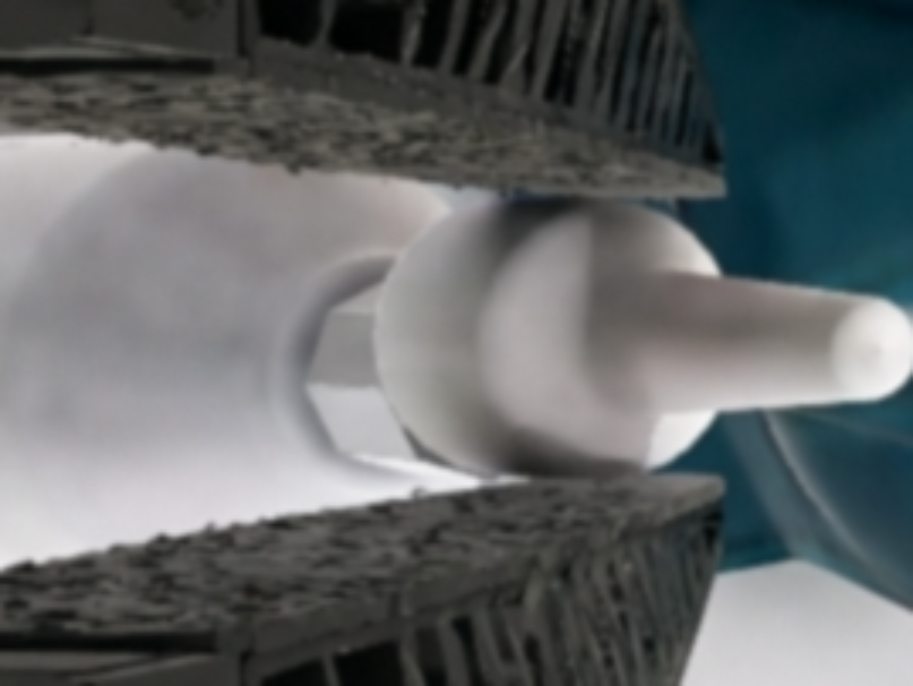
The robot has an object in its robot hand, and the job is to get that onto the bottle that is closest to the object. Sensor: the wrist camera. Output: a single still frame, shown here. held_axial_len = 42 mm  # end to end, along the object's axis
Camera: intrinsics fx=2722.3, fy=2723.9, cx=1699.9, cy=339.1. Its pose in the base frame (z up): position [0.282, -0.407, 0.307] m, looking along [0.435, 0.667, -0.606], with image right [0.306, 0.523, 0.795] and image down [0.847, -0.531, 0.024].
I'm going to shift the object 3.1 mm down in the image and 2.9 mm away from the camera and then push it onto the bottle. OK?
Yes. It's already straight, so go ahead.

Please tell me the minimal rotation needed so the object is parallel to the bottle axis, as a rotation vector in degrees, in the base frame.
[1, 0, 0]

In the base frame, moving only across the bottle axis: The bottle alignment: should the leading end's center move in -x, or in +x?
+x

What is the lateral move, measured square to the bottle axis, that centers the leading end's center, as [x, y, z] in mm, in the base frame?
[4.2, 0.6, 0.0]

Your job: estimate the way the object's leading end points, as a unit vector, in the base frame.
[0.00, -0.01, -1.00]
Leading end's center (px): (504, 336)
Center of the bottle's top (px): (483, 379)
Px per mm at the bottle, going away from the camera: 13.3
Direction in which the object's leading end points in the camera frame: [-0.80, -0.02, 0.60]
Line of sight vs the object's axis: 30°
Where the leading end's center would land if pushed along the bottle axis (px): (447, 334)
